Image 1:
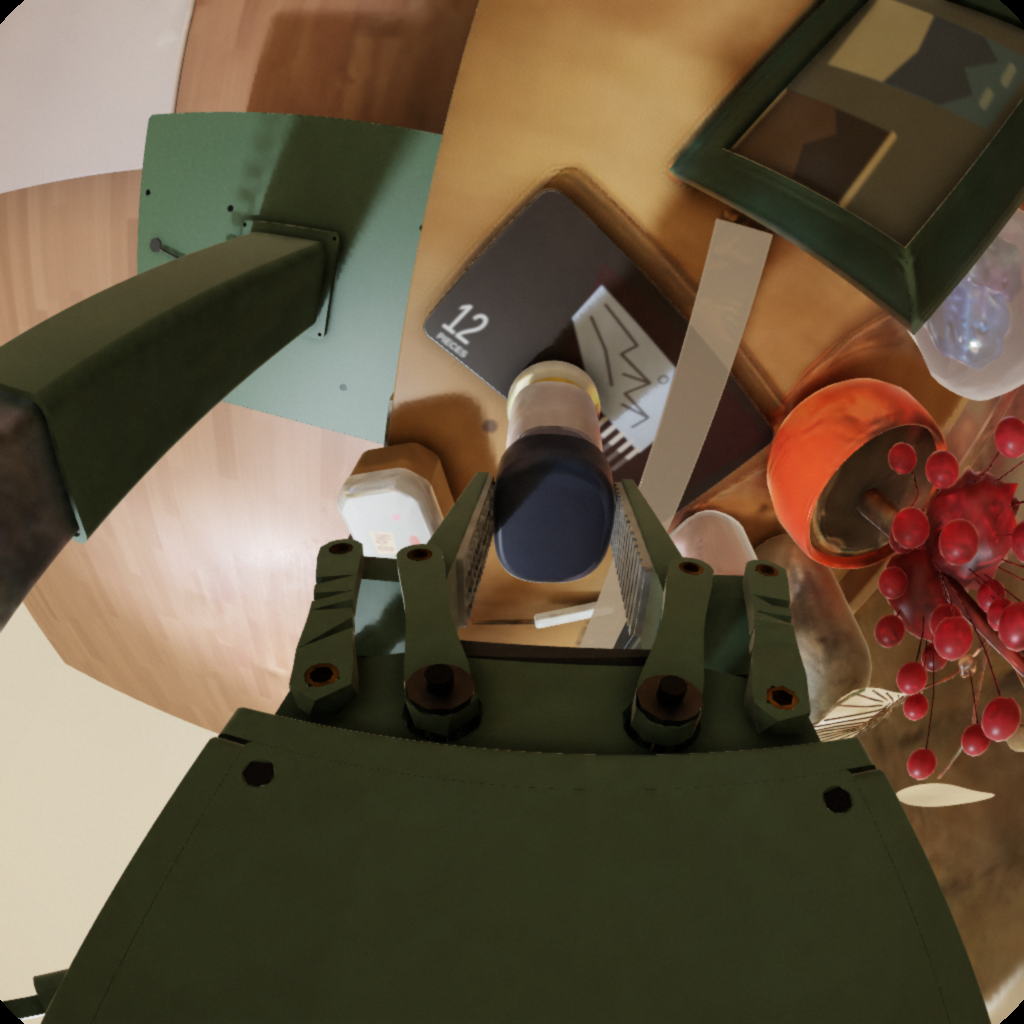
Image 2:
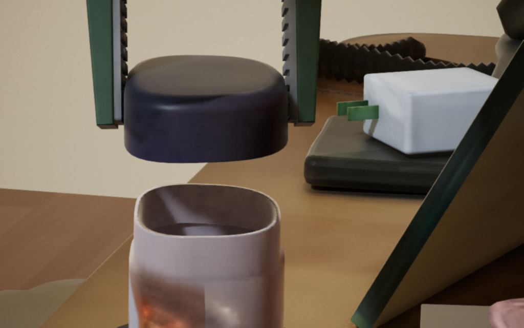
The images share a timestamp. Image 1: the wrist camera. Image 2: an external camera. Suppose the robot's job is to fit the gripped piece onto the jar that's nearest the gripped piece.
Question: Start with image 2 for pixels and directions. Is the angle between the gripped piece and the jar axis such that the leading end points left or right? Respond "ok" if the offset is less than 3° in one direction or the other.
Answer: ok
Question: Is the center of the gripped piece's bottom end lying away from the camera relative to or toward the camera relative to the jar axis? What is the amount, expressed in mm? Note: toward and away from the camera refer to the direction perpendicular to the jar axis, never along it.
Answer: away, 4 mm
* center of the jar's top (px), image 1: (554, 481)
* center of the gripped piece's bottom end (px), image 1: (553, 501)
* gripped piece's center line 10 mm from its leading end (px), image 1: (553, 517)
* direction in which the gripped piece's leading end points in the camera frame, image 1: [0.07, -0.63, 0.77]
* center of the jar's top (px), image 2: (207, 208)
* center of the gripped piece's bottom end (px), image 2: (206, 135)
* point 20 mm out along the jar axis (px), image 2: (208, 138)
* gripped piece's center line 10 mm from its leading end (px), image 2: (206, 100)
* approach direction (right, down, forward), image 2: [-0.01, 0.97, 0.25]
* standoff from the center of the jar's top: 20 mm
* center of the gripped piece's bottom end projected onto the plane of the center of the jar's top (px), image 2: (205, 204)
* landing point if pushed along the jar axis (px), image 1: (553, 473)
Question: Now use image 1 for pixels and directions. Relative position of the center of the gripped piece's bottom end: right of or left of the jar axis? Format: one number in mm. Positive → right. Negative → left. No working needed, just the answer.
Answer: 0
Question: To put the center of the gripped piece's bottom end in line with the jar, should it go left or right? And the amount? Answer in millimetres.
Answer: 0 mm
